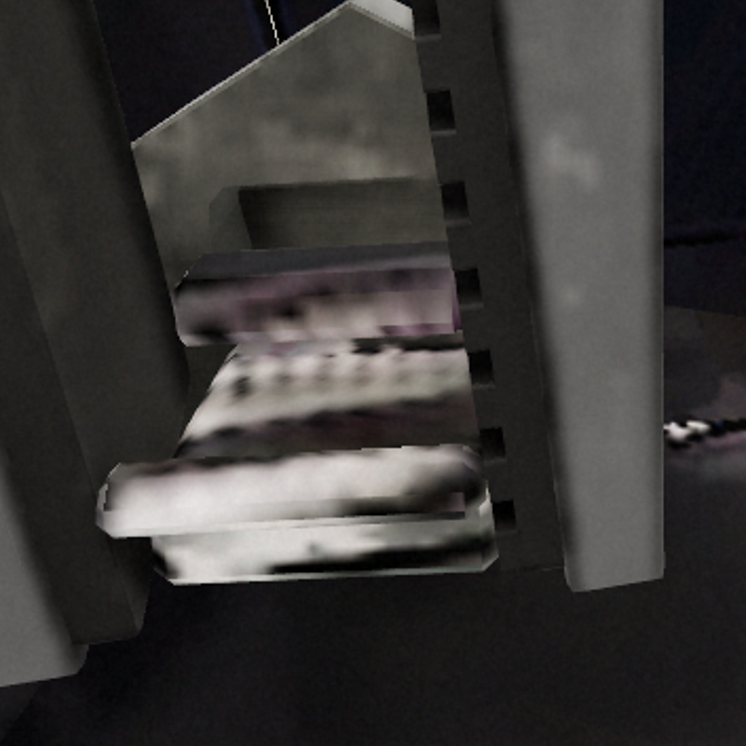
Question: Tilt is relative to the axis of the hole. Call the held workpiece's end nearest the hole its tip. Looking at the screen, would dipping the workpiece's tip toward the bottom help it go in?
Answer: Yes

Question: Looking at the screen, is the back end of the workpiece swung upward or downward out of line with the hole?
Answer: downward

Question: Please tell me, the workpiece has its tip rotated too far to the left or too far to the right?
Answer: Too far to the right.

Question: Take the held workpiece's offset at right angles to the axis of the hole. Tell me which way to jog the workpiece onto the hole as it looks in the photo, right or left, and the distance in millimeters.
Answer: Right, 0.6 millimeters

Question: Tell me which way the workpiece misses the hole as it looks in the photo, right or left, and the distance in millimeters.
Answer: Left, 0.6 millimeters

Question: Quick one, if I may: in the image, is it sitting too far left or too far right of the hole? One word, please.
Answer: left
